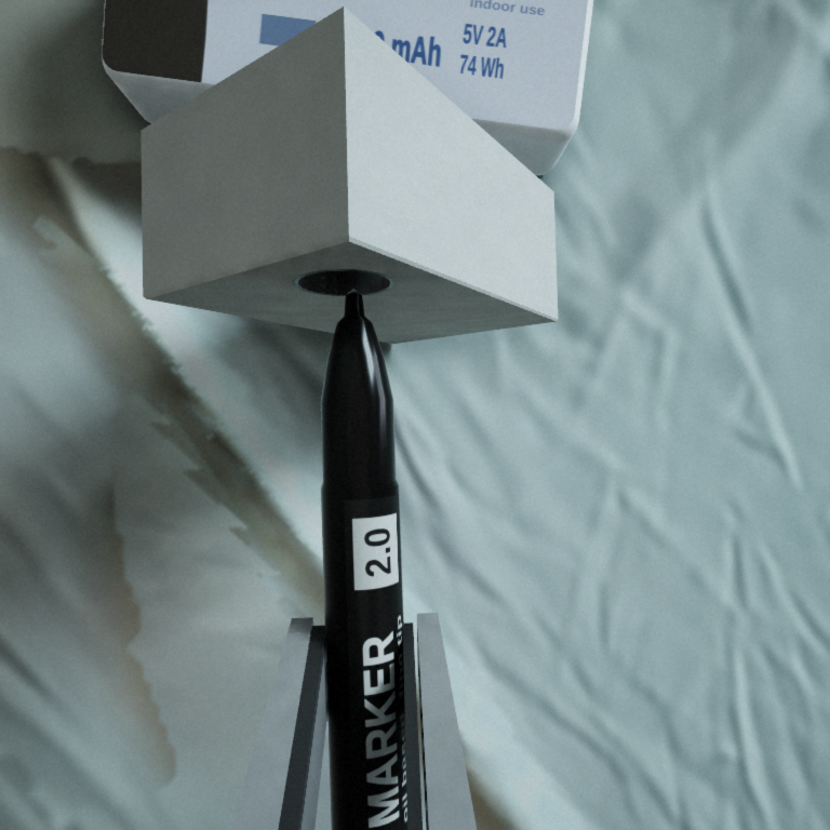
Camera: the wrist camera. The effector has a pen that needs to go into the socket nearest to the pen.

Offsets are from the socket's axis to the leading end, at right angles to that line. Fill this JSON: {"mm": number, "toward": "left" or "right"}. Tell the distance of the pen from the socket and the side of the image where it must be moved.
{"mm": 1.7, "toward": "left"}

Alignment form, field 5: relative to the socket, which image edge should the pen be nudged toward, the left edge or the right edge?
Left edge

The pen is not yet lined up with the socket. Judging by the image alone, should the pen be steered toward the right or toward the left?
Toward the left
